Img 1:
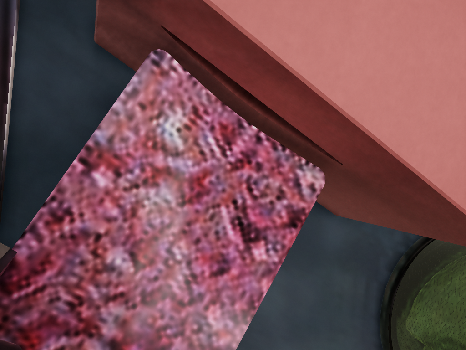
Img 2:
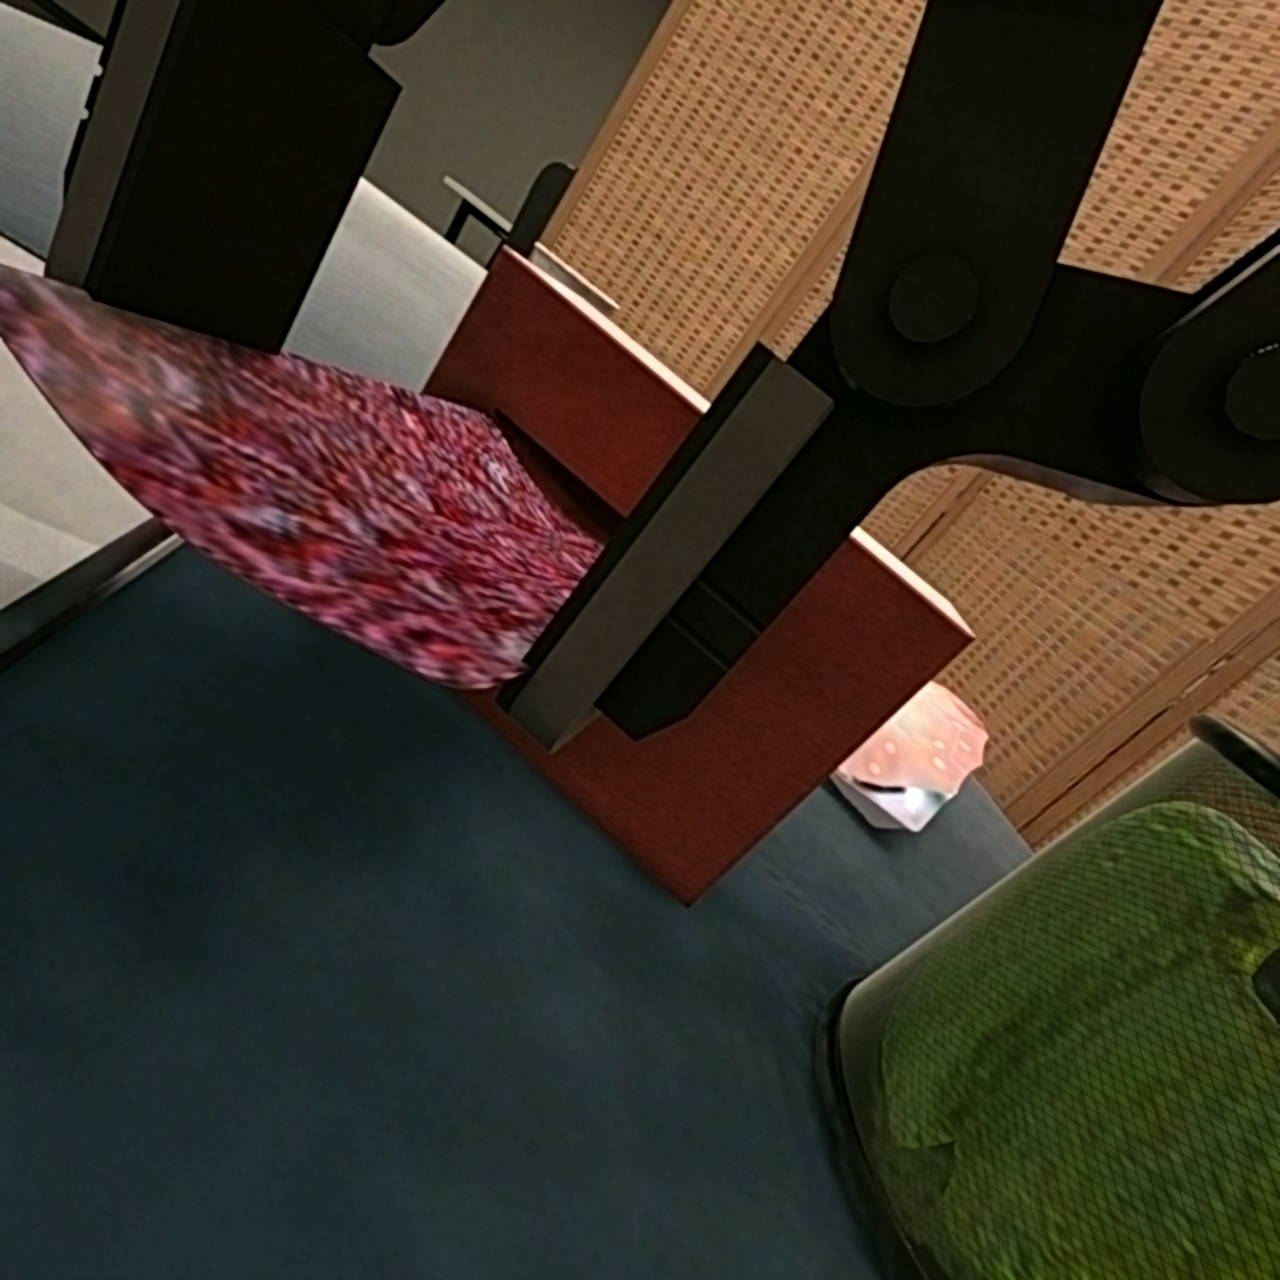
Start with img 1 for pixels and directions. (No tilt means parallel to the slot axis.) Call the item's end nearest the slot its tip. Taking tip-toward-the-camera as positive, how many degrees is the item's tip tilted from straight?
-4 degrees
